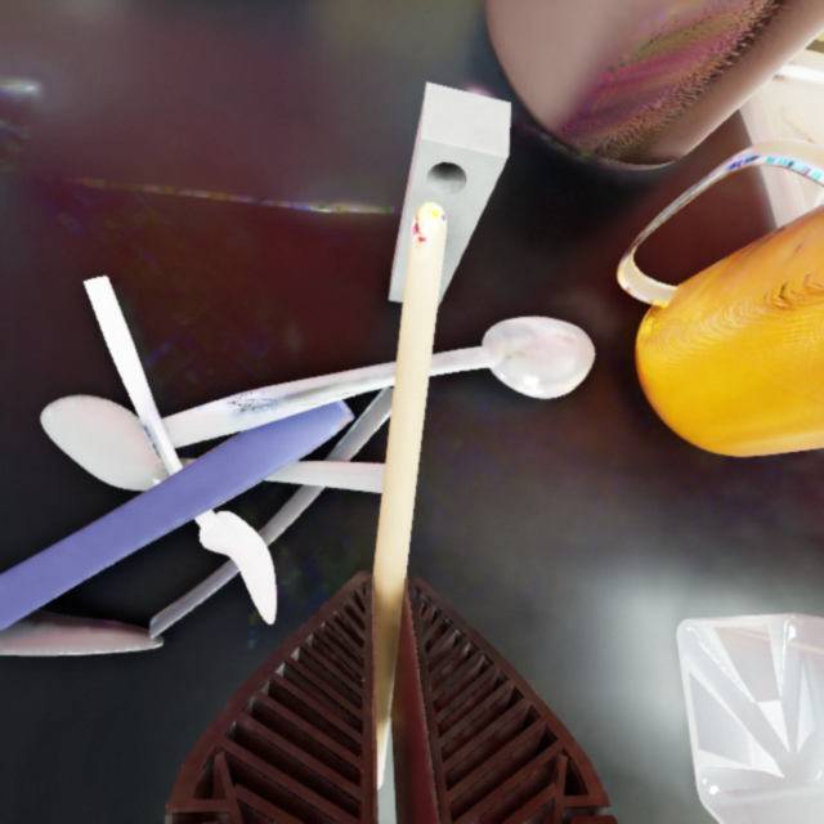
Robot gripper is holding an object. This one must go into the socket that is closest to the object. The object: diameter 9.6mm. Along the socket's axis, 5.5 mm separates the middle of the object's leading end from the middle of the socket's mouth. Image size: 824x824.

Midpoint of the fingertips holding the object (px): (381, 620)

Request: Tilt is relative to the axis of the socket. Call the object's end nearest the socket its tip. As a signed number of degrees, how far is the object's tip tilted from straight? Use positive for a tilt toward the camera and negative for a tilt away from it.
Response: +3°

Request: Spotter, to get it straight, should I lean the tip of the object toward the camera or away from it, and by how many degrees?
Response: Away from the camera, 3°
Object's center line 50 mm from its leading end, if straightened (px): (414, 379)
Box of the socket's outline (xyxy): [426, 162, 466, 195]
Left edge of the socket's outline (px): (426, 177)
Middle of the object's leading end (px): (431, 206)
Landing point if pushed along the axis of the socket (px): (432, 190)
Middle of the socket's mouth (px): (446, 179)

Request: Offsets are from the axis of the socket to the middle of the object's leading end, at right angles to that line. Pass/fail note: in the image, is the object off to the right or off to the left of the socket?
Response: Off to the left

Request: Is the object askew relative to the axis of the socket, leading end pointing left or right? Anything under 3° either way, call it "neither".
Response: neither

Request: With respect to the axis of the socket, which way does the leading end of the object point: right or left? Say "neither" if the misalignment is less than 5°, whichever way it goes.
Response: neither
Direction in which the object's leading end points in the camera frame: [0.11, -0.98, 0.17]
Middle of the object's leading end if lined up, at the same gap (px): (444, 196)

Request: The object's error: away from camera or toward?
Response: Away from the camera.

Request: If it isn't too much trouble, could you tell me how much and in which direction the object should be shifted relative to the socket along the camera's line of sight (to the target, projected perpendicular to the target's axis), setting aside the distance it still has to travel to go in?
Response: 4 mm toward the camera
